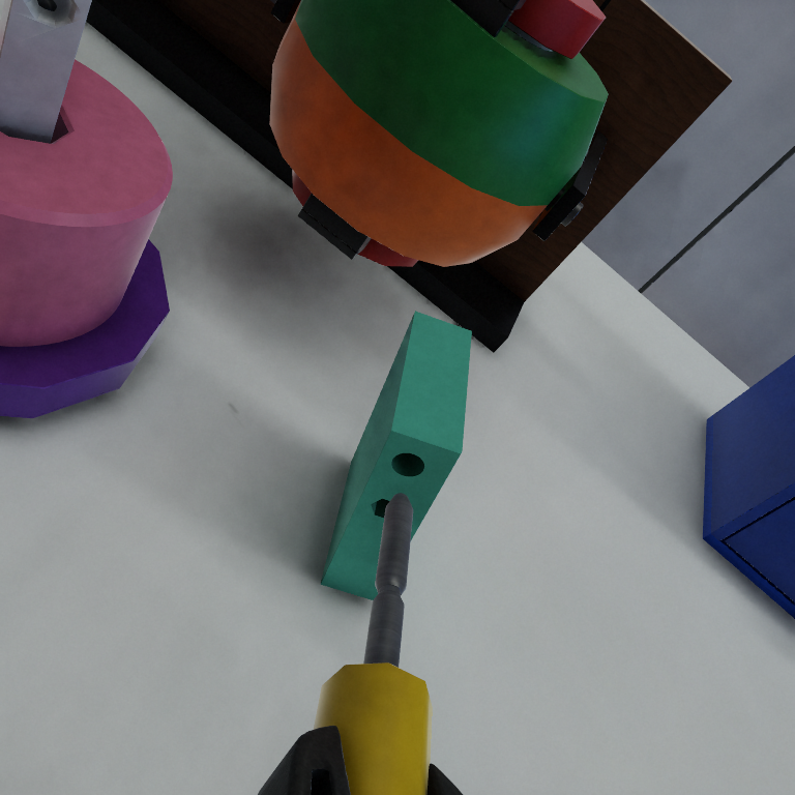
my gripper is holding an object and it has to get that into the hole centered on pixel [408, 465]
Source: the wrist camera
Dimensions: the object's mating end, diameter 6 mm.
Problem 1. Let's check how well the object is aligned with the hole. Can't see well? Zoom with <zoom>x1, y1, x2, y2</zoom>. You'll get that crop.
<zoom>250, 400, 570, 720</zoom>
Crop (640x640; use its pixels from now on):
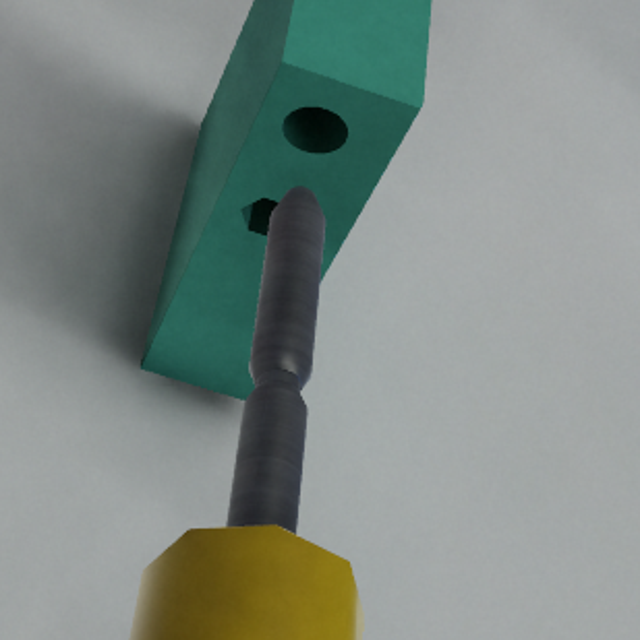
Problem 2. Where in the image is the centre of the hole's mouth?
[315, 130]
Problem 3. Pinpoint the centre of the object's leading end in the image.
[300, 196]
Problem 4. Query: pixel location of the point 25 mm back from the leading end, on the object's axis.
[279, 373]
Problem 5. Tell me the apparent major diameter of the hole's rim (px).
67
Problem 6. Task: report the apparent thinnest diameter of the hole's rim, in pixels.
46
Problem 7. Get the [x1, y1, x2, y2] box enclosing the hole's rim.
[282, 106, 348, 153]
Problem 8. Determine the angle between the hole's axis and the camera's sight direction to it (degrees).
46
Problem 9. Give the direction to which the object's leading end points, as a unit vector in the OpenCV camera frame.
[0.08, -0.55, 0.83]
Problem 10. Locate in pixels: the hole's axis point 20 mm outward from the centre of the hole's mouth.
[294, 258]
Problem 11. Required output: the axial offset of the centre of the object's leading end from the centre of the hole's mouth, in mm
16.7
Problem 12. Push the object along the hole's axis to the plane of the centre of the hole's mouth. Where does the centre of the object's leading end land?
[318, 91]
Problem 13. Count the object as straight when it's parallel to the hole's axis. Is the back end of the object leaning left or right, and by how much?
Right, 2°
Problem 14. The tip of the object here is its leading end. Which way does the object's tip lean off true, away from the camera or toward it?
Away
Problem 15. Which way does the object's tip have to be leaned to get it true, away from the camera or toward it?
Toward
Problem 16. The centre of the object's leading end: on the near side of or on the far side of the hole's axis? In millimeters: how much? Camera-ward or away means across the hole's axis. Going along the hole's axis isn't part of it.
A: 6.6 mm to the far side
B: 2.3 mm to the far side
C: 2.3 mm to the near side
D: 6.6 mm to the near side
D
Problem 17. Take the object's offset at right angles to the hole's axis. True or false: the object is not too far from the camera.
True
